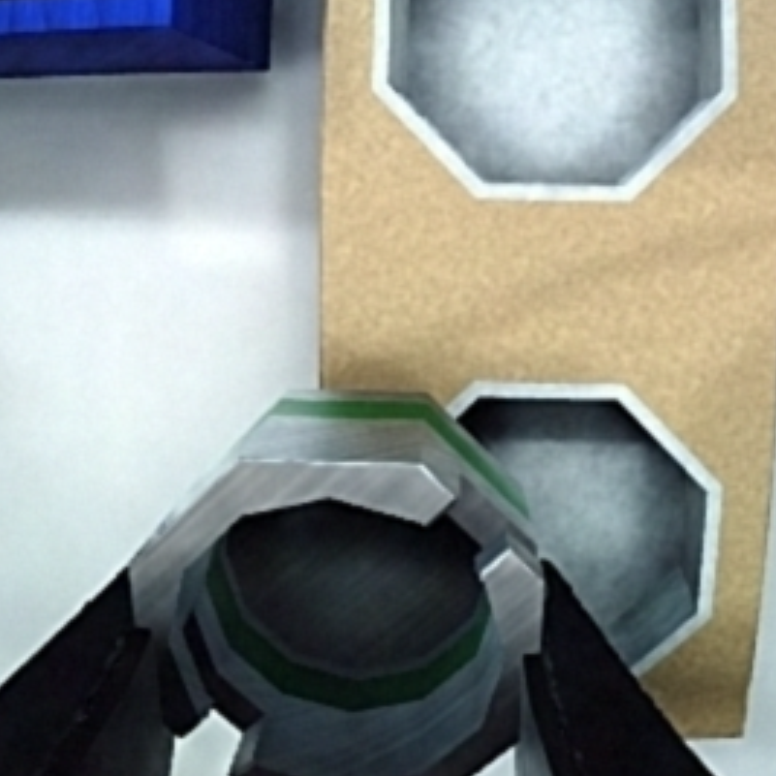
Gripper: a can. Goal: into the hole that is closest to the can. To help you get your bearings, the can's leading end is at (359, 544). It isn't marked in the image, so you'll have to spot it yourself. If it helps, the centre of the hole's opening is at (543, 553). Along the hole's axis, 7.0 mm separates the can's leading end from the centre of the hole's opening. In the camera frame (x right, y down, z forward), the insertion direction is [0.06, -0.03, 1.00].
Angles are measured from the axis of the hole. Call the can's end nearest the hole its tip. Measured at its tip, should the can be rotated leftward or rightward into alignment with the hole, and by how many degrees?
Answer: Rightward, 5°
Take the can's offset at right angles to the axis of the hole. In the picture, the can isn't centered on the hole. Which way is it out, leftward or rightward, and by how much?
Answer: Leftward, 23.8 mm
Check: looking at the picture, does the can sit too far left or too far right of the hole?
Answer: Too far left
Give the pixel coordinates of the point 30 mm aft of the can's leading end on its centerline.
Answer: (333, 655)
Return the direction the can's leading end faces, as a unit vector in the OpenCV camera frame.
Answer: [-0.03, -0.05, 1.00]
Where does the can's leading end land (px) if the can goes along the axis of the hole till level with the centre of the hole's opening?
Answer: (368, 526)
